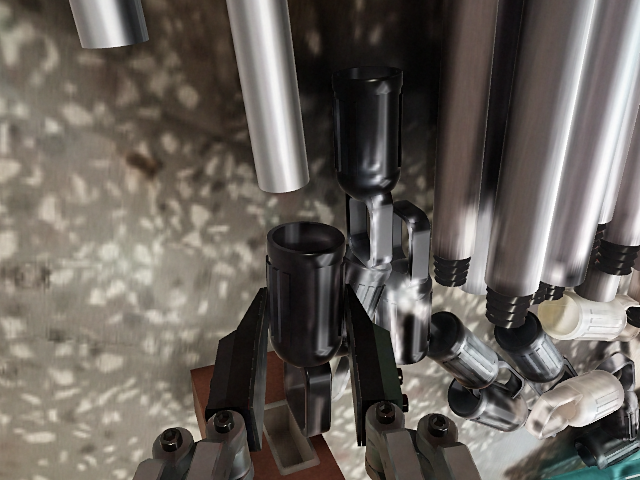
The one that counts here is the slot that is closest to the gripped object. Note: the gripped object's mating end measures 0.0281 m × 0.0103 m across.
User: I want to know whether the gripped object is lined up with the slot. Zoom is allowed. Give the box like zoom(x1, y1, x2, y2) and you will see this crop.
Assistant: zoom(110, 130, 460, 480)
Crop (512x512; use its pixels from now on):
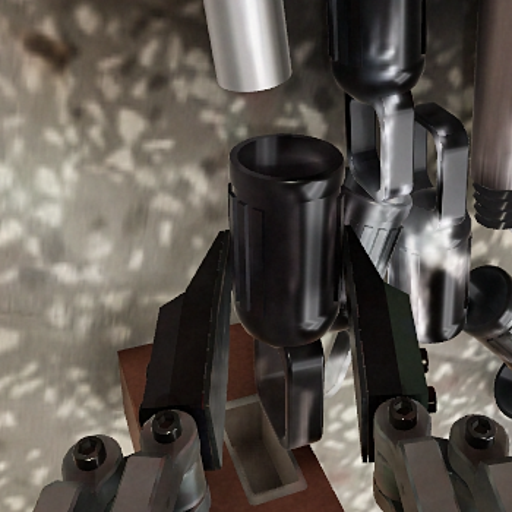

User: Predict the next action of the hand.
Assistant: Shift the gripped object 8.3 mm to the left and 3.3 mm nearer to the camera. Then guide it straight in.

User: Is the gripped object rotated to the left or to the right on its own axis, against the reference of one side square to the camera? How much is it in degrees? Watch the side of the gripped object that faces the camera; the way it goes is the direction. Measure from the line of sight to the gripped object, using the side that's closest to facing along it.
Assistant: right, 22.7°

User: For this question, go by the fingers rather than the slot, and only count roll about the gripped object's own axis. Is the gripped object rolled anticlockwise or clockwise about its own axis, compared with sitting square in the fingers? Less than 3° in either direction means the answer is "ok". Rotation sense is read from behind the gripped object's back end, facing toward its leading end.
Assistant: anticlockwise
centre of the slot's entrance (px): (257, 444)
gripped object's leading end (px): (286, 422)
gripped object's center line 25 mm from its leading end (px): (289, 351)
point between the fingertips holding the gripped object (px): (286, 235)
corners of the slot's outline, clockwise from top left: (217, 411), (262, 400), (300, 480), (251, 495)
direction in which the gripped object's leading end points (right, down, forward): [-0.04, 0.91, 0.42]
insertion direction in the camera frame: [-0.02, 0.90, 0.44]
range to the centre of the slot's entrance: 22.7 cm
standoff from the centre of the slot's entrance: 4.8 mm
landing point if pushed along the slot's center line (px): (286, 435)
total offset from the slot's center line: 8.9 mm
